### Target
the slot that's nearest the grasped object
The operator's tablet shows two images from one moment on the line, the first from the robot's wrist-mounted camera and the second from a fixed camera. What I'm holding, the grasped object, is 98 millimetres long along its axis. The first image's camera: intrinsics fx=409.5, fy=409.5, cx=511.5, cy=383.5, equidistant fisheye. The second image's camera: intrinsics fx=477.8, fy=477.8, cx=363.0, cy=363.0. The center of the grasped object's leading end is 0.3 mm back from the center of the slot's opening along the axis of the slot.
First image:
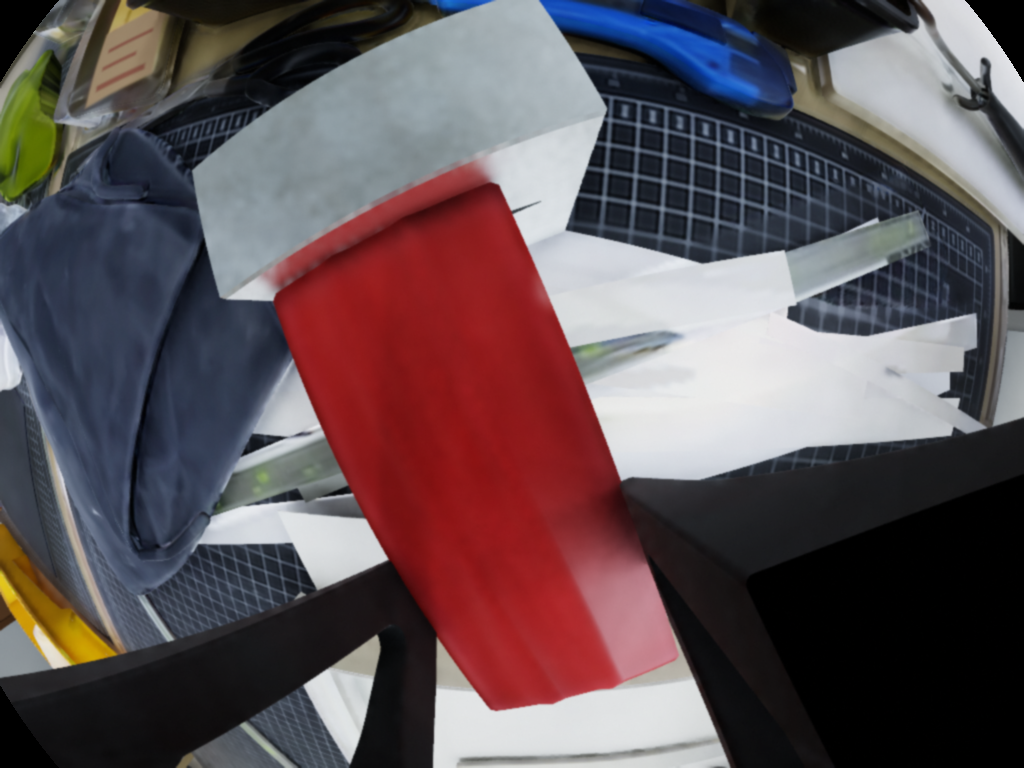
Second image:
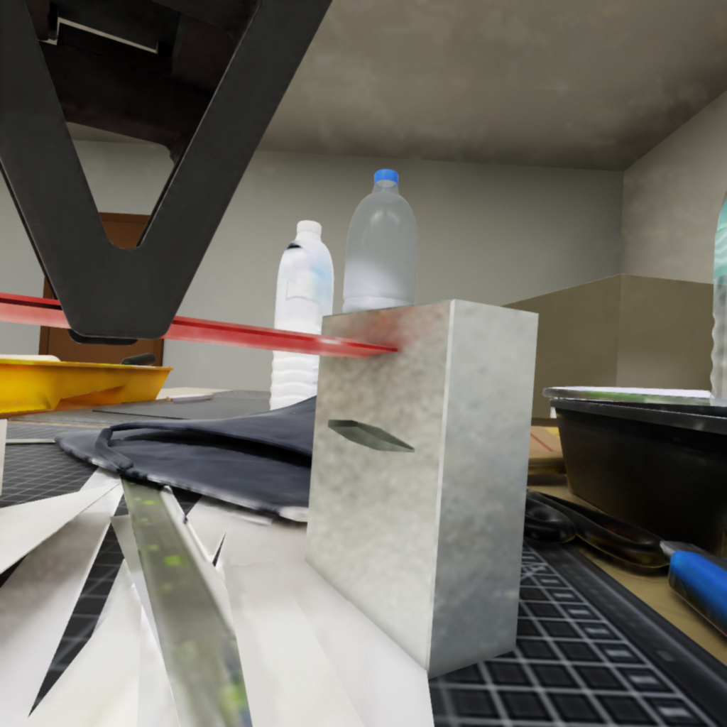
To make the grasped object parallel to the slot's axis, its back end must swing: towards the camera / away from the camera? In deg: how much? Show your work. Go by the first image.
If it were straight, the grasped object would be seen about 71° from end-on
It's seen about 69° from end-on
Its back end leans 71 - 69 = 2° towards the camera, so its leading end points away from the camera
So: 2 deg away
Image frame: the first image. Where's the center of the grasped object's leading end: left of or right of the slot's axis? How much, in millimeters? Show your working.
Leading end at [374, 237], slot at [444, 241]
Gap along the axis ≈ 0.3 mm
Pushed straight in, it lands at [373, 235]
Its miss has a component of 62.9 px left
Scale that way ≈ 5.33 px/mm
Offset = 62.9 / 5.33 = 11.8 mm
So: 11.8 mm left
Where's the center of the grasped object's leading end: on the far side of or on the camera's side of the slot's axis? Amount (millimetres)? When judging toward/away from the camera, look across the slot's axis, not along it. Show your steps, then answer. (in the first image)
The first image: leading end at [374, 237], slot at [444, 241]
The second image: leading end at [355, 349], slot at [364, 434]
Let g be the gap along the axis, d the offset away from the first image's camera, and s the offset to the right in the first image
s ≈ -11.8 mm
In the first image it looks -5.3 mm out along the axis: 0.97 g + 0.26 d + 0.02 s = -5.3
In the second image it looks -23.6 mm across the axis (down is positive): 0.94 d + 0.35 s = -23.6
Solving: g = 0.3 mm, d = -20.7 mm
So: 20.7 mm to the camera's side
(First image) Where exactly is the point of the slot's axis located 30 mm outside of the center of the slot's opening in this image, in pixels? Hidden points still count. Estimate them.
[497, 370]
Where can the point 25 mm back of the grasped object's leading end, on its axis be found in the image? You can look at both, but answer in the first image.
[431, 378]
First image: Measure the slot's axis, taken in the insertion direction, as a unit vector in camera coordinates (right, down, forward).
[-0.38, -0.92, -0.12]
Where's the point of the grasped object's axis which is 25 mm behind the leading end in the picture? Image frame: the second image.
[271, 339]
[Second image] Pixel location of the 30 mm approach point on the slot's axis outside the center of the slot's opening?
[255, 436]
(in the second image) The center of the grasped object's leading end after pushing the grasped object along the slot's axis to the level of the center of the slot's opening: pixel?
[356, 350]
